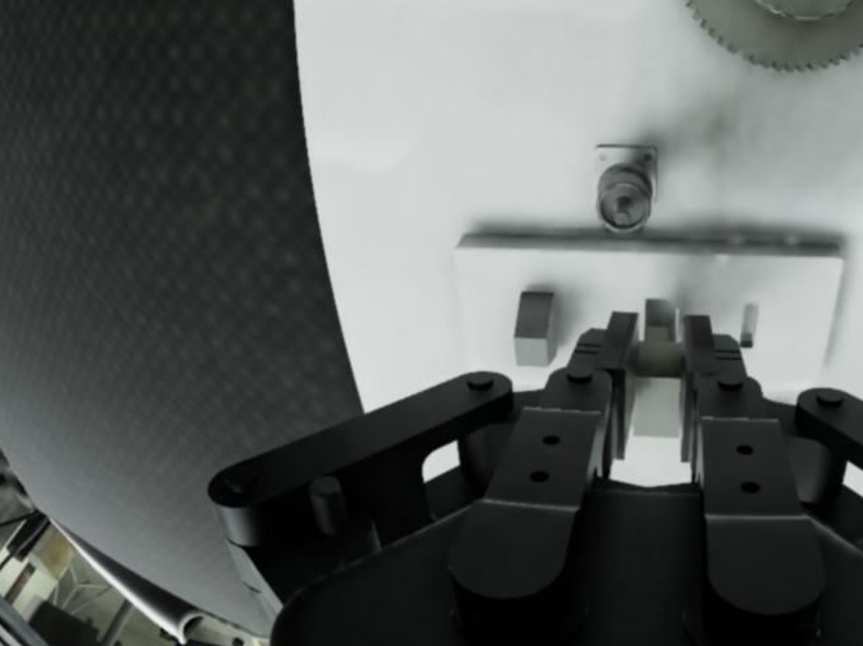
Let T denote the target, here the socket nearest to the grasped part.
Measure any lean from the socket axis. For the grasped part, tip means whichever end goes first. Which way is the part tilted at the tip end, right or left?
Right
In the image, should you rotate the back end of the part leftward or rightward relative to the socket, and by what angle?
Rightward, 3°
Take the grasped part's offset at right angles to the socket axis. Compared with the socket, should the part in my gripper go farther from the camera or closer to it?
It should go closer to the camera.
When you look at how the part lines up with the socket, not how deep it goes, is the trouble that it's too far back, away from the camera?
Yes
